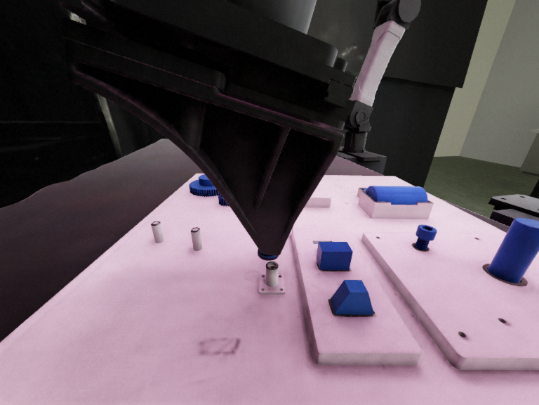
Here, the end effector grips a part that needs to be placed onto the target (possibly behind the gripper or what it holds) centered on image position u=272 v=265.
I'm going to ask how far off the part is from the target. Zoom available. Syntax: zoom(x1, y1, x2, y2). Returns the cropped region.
zoom(230, 210, 330, 310)
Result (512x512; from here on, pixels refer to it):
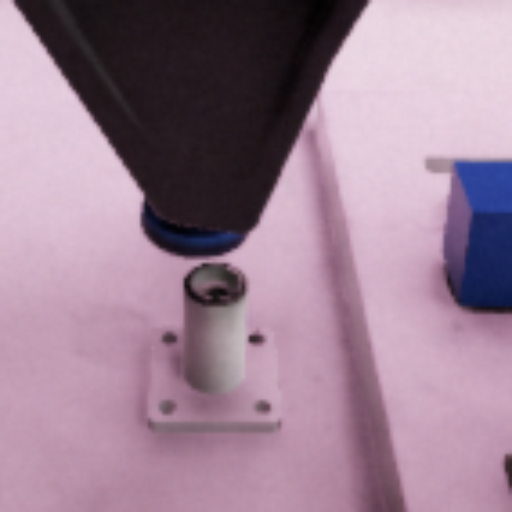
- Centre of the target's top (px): [215, 281]
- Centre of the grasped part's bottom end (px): [195, 226]
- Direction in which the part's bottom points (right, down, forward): [-0.05, 0.92, 0.38]
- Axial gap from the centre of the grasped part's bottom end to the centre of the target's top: 0.0064 m
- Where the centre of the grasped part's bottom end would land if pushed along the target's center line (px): [195, 265]
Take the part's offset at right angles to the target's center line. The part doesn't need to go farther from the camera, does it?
No, it doesn't.
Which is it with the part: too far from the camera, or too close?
Too far from the camera, 3.0 mm.
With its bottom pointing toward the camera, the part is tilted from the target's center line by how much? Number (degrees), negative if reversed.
0.9
